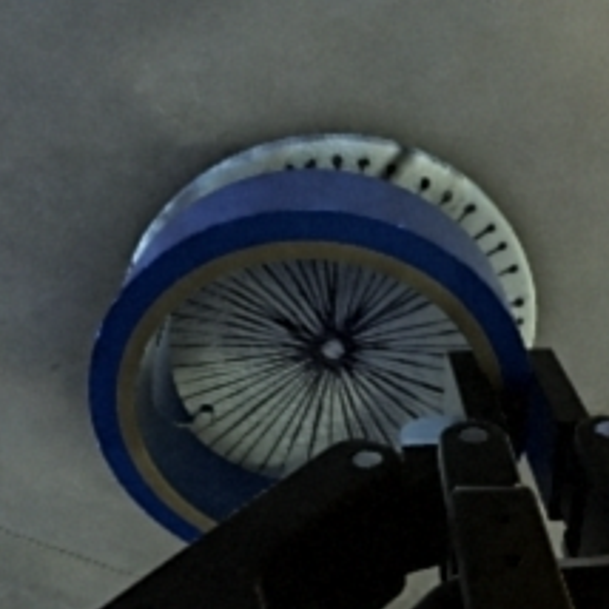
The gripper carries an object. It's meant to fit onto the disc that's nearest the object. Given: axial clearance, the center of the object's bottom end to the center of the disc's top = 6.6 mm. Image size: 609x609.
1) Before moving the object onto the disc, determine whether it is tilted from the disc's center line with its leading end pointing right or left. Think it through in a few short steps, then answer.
Leading end at (313, 362)
20 mm back along its center line: (309, 412)
If it were straight, that would be at (319, 412)
The difference has a component of 9.6 px left
At about 4.66 px/mm, that's 9.6 / 4.66 = 2.1 mm
Its tail end leans asin(2.1 / 20) = 6° that way, so its leading end points right
=> right
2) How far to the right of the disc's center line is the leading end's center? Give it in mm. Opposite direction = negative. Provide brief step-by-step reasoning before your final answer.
Leading end at (313, 362), disc at (330, 348)
Gap along the axis ≈ 6.6 mm
Pushed straight on, it lands at (311, 348)
Its miss has a component of 19.4 px left
Scale that way ≈ 4.12 px/mm
Offset = 19.4 / 4.12 = 4.7 mm
=> -4.7
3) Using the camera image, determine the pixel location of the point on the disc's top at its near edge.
(302, 142)
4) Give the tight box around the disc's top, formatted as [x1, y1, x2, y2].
[117, 140, 537, 505]
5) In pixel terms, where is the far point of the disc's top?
(353, 503)
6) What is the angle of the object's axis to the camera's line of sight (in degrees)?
32
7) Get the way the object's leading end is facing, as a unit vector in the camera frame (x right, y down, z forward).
[-0.02, -0.58, 0.81]
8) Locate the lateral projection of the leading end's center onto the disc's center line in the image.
(333, 363)
